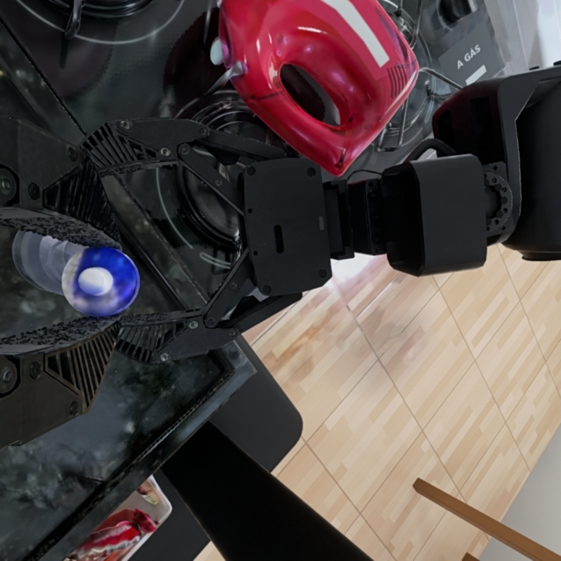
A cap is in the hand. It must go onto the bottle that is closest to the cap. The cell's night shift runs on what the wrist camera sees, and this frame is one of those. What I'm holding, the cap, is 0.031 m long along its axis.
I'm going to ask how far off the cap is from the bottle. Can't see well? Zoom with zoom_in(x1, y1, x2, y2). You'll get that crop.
zoom_in(40, 190, 180, 330)
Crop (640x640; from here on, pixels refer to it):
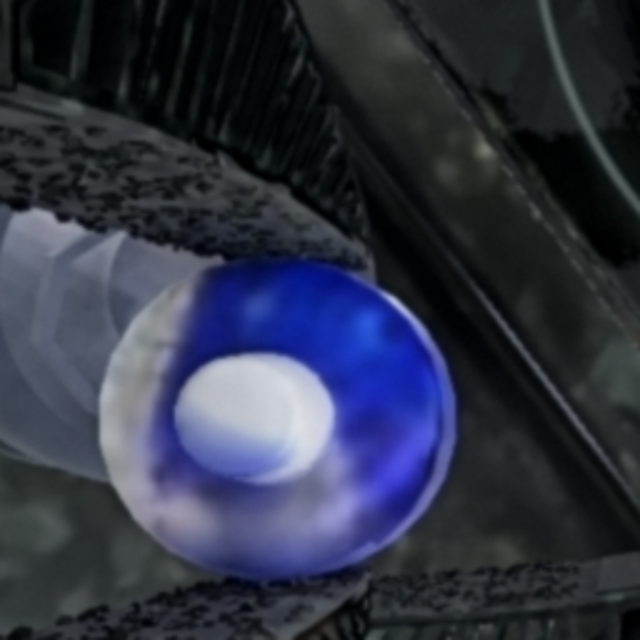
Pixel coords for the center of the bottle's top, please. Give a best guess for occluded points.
(162, 318)
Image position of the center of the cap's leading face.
(298, 419)
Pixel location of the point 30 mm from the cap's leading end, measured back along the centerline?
(239, 416)
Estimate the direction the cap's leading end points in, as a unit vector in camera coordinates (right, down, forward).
[-0.21, 0.01, 0.98]
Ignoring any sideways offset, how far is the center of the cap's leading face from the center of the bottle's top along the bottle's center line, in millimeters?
Hard to tell when looking along the axis: probably 15 to 40 mm. A side view would settle it.
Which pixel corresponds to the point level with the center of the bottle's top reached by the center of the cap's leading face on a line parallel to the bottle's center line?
(242, 401)
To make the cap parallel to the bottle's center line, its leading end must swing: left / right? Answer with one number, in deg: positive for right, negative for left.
-19
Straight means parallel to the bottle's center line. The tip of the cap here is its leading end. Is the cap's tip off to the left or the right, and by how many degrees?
The right, 19°
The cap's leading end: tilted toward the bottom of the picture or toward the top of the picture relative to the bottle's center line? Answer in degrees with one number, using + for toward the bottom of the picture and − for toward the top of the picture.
5
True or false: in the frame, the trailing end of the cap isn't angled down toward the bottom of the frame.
True
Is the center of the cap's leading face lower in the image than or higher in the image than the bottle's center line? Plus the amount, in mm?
lower, 9 mm
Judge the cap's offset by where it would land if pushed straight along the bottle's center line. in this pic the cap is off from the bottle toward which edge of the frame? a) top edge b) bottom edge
b
